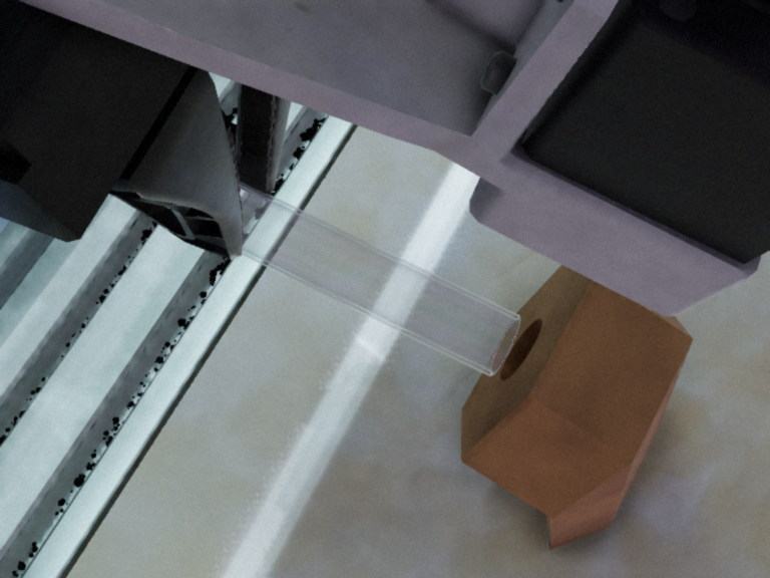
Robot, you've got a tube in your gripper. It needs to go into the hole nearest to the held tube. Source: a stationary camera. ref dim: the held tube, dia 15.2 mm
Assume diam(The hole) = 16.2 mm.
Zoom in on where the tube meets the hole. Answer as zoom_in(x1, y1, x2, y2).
zoom_in(220, 120, 590, 490)
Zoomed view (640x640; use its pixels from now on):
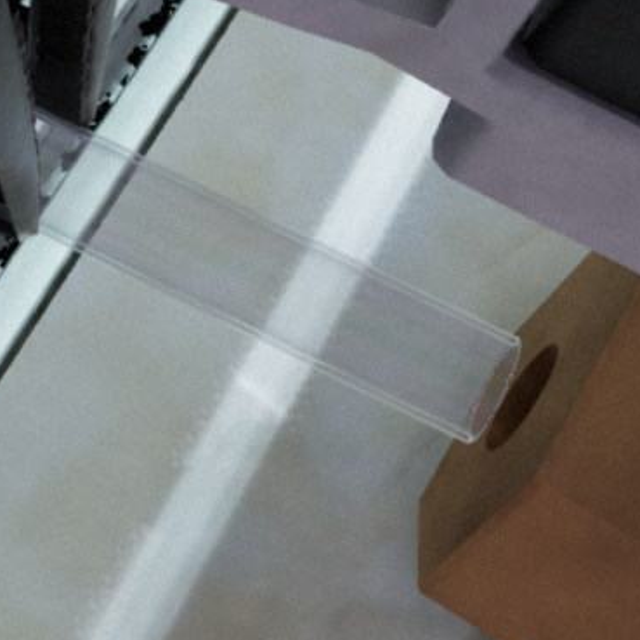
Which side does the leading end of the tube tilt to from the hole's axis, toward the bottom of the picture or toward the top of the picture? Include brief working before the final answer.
Leading end at (493, 390)
50 mm back along its center line: (146, 221)
If it were straight, that would be at (167, 182)
The difference has a component of 44.6 px toward the bottom of the picture
At about 7.81 px/mm, that's 44.6 / 7.81 = 5.7 mm
Its tail end leans asin(5.7 / 50) = 7° that way, so its leading end points toward the top of the picture
=> Up
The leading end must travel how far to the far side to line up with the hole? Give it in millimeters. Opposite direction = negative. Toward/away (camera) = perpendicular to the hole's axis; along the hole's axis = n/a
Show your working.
Leading end at (493, 390), hole at (521, 397)
Gap along the axis ≈ 2.9 mm
Pushed straight in, it lands at (512, 402)
Its miss has a component of 4.8 px to the far side
Scale that way ≈ 1.74 px/mm
Offset = 4.8 / 1.74 = 2.8 mm
=> -2.8
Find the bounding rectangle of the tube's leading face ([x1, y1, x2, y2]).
[467, 338, 521, 444]
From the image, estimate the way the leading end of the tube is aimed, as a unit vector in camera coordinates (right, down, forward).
[0.90, 0.44, 0.03]
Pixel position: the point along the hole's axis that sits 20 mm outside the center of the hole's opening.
(390, 313)
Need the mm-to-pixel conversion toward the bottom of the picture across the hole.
7.8
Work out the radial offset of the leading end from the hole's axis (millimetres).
3.0
